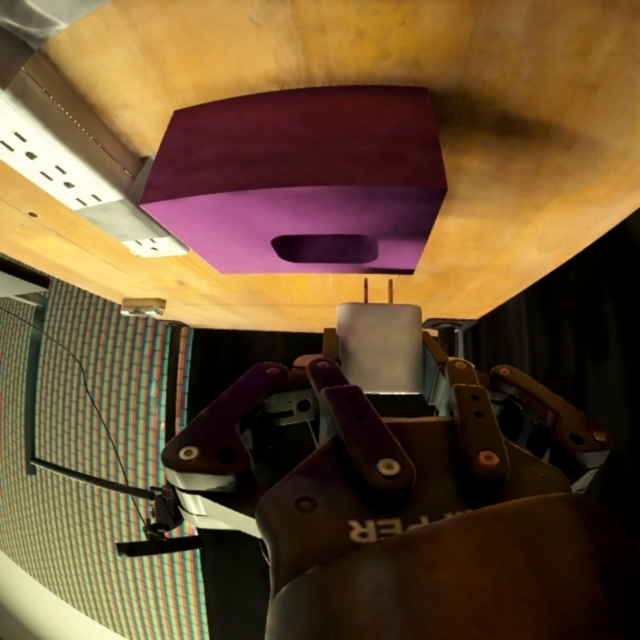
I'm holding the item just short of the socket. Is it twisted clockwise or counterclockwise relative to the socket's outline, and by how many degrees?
Clockwise, 4.7 degrees.
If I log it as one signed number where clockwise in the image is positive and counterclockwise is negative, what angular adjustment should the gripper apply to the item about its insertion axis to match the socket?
-4.7°
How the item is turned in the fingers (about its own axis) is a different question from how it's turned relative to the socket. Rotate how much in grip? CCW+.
-3.1°
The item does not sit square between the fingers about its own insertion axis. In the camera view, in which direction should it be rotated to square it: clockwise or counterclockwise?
Clockwise
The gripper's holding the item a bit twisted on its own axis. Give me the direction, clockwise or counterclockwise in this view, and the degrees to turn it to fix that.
Clockwise, 3.1°
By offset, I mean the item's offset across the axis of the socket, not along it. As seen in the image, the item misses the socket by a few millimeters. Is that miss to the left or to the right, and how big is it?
To the right, 24.9 mm
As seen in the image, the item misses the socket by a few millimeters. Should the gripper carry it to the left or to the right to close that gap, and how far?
To the left, 24.9 mm
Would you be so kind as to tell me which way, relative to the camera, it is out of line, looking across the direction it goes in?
Away from the camera
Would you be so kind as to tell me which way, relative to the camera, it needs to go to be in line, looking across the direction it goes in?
Toward the camera
